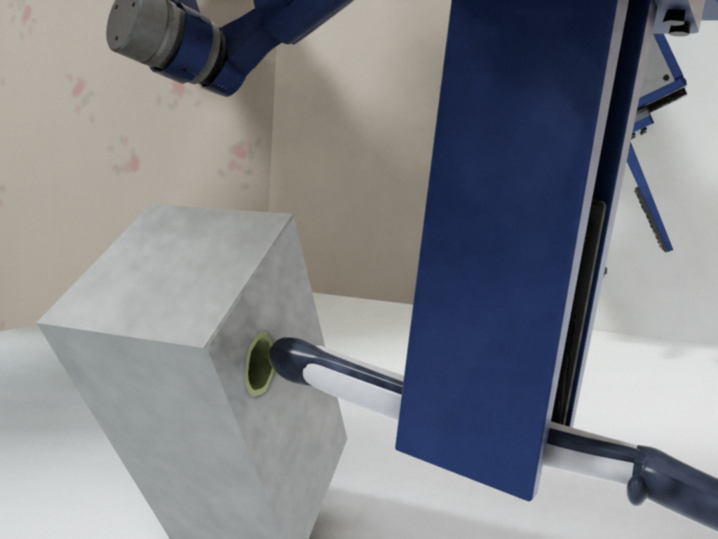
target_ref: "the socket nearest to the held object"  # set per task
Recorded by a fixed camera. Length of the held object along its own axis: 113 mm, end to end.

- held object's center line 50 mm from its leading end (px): (471, 416)
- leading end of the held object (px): (278, 354)
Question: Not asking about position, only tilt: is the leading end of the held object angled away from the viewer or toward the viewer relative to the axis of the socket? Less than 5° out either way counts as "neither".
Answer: away
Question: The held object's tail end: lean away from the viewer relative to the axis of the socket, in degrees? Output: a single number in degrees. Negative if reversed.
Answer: -13
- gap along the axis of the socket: 3.7 mm
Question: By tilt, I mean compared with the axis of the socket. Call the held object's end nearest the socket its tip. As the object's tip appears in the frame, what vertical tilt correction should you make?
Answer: Tip tilted down
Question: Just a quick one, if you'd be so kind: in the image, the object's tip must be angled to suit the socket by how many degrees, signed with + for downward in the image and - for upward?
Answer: +7°
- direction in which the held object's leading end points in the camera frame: [-0.82, -0.17, 0.54]
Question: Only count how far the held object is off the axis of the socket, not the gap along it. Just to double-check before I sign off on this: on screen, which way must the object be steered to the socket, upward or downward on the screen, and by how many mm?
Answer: Downward, 2.8 mm
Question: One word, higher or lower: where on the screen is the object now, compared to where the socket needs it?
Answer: higher
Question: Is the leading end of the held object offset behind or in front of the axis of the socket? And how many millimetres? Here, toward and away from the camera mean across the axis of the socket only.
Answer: behind, 0.9 mm
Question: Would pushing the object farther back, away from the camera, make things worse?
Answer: Yes
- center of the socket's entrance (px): (260, 364)
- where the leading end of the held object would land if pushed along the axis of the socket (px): (264, 352)
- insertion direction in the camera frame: [-0.94, -0.09, 0.32]
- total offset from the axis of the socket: 3.0 mm
